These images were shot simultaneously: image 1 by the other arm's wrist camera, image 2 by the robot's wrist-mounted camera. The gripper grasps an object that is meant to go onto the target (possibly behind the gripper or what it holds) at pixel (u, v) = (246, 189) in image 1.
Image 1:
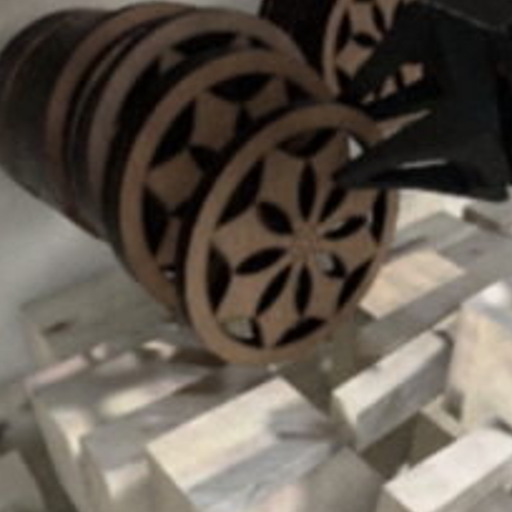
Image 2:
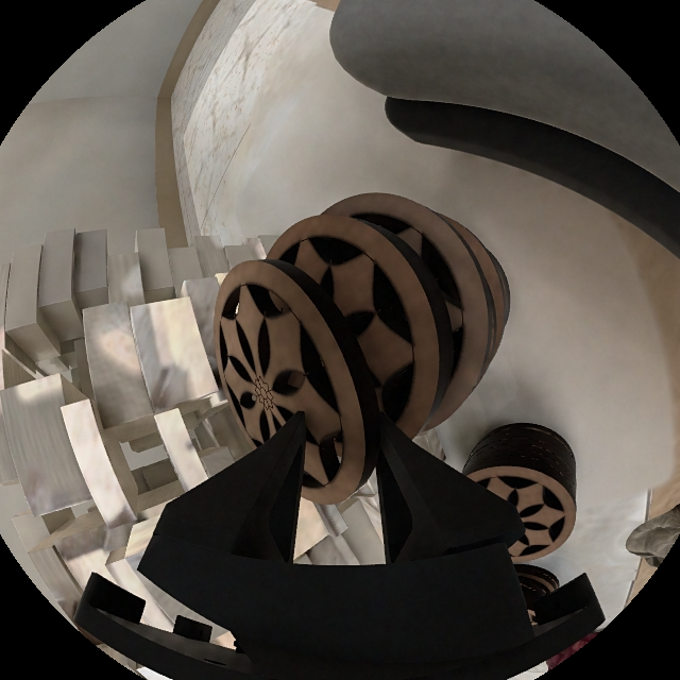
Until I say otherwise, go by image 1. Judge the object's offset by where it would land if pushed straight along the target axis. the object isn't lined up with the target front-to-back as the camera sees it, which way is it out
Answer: back, away from the camera

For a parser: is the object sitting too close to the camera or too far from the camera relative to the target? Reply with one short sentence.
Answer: It is too far from the camera.

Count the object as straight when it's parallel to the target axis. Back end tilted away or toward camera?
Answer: away

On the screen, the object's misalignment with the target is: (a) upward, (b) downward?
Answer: (b) downward

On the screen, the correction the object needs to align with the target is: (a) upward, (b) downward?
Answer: (a) upward
